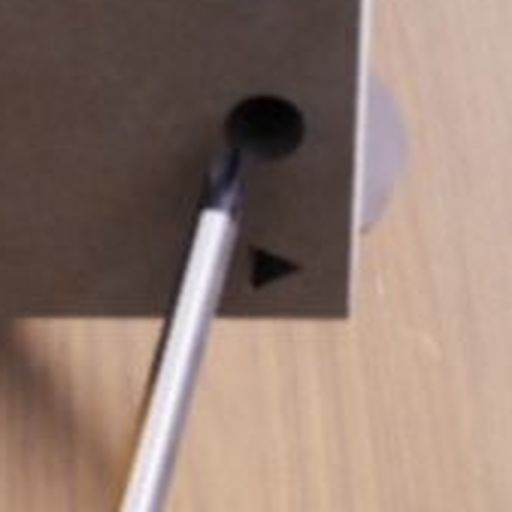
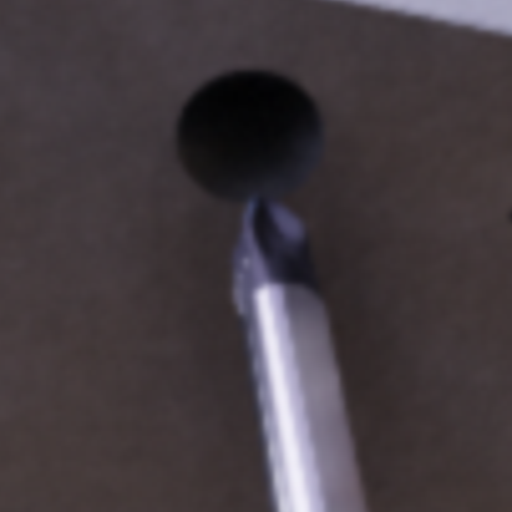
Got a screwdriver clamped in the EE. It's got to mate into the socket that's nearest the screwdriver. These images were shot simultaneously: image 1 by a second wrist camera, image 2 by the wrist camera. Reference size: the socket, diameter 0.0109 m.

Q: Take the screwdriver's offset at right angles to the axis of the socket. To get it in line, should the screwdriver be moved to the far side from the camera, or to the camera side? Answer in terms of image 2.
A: To the camera side, 4 mm.
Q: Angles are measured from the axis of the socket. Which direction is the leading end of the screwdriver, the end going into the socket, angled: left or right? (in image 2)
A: left
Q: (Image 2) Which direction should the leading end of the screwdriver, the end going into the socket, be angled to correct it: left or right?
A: right
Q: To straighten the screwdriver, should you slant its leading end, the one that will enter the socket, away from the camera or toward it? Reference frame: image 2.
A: away
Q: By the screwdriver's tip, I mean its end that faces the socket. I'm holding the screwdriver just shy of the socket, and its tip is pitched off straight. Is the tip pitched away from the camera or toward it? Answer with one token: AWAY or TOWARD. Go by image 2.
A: TOWARD
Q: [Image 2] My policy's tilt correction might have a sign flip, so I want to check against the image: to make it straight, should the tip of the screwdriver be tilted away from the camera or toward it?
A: The tip should be tilted away from the camera.
